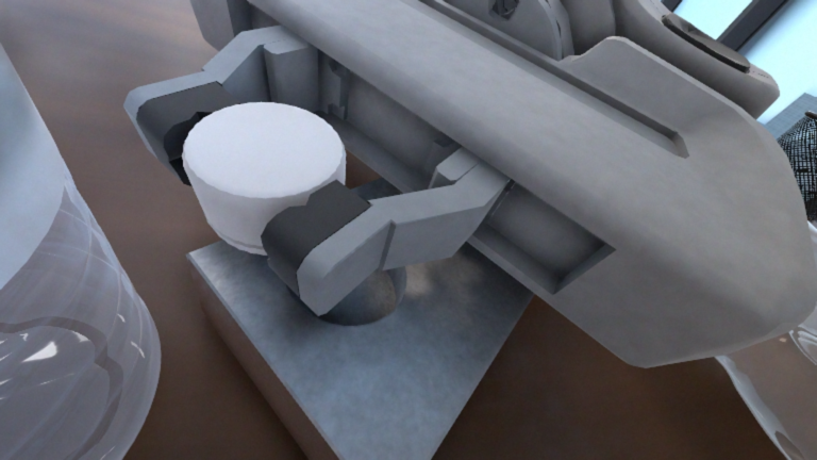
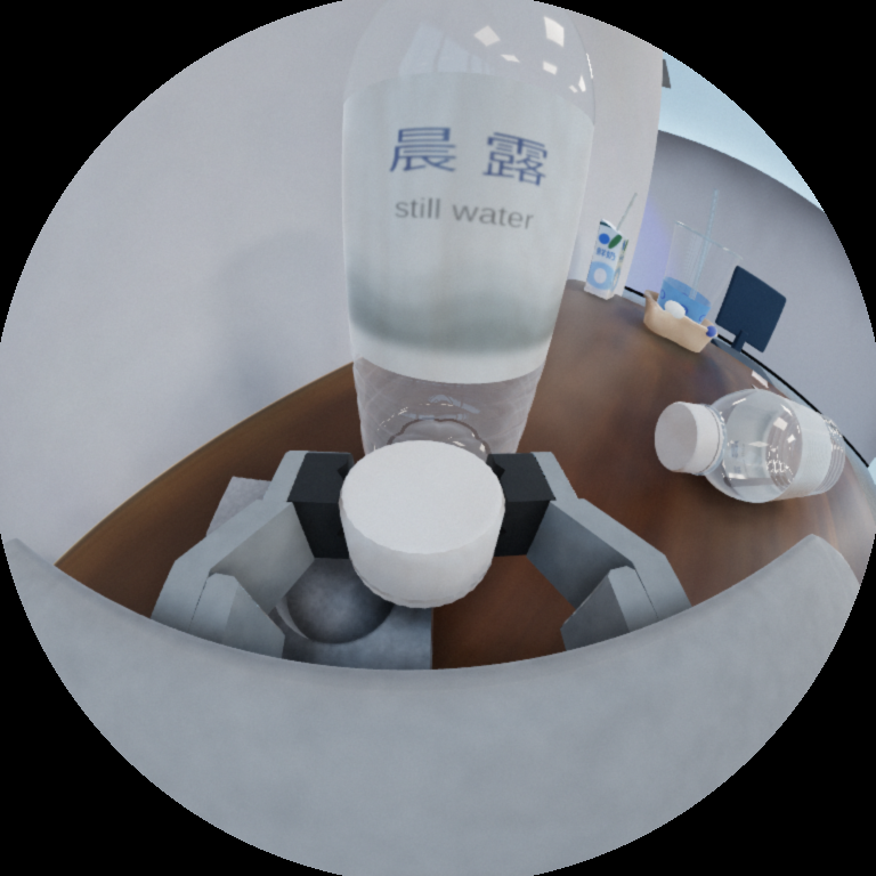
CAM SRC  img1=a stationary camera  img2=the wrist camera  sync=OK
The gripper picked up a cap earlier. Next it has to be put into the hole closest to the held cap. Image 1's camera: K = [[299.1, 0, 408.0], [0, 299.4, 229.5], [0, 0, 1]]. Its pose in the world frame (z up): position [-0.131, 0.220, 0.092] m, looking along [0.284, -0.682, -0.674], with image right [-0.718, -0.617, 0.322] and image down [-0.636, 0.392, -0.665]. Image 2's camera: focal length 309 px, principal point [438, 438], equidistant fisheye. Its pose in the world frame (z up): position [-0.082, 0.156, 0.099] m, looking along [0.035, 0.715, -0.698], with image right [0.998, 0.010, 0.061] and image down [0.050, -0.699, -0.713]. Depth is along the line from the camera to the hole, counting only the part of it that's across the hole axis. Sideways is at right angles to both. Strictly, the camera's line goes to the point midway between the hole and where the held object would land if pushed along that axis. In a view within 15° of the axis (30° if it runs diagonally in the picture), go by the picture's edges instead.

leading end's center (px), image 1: [279, 202]
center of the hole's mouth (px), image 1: [349, 267]
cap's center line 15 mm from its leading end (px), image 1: [271, 155]
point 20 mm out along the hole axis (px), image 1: [366, 215]
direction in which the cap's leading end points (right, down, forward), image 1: [-0.22, 0.58, 0.78]
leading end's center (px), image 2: [421, 545]
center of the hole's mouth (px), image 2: [332, 579]
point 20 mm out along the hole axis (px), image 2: [308, 542]
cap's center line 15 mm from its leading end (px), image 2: [421, 498]
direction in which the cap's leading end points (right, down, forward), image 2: [-0.05, 0.82, 0.57]
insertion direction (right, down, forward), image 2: [-0.06, 0.71, 0.70]
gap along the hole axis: 9 mm
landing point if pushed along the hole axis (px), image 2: [420, 561]
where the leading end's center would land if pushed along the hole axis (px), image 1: [278, 227]

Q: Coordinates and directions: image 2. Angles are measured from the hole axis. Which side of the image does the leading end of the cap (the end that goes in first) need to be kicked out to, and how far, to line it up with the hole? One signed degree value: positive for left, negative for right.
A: -3°

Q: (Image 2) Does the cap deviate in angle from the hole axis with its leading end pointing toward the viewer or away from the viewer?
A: toward

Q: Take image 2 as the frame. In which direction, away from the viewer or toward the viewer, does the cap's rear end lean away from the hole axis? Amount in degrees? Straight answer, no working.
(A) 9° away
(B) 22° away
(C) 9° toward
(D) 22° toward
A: A

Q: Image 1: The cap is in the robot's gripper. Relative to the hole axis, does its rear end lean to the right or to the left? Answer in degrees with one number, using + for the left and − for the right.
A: +6

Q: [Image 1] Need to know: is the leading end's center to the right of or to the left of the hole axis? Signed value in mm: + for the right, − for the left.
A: -20

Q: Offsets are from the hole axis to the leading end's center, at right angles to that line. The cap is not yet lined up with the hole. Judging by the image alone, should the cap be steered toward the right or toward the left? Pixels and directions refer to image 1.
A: Toward the right
